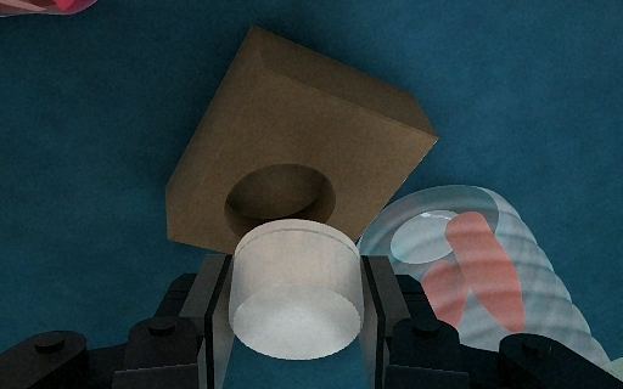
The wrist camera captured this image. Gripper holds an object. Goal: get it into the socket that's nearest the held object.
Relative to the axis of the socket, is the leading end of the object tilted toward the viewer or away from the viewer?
Away

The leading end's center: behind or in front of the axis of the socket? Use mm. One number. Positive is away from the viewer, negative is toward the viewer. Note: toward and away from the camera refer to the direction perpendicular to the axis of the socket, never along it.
-5.6

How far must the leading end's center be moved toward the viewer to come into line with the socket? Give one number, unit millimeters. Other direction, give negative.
-5.6

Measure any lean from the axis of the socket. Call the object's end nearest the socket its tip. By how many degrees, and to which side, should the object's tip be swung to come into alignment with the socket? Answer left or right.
10.9 degrees, left

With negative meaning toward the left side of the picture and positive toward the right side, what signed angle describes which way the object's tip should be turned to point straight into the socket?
-10.9°

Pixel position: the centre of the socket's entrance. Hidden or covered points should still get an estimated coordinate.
(280,206)

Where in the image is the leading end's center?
(297,260)

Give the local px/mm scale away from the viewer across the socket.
2.4

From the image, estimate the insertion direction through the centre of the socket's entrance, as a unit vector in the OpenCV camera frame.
[-0.20, -0.66, 0.72]

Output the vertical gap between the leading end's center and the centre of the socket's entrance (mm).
26.6 mm

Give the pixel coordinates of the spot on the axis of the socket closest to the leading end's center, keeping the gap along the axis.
(297,274)

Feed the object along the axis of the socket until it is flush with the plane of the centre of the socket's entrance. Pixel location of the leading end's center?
(280,192)
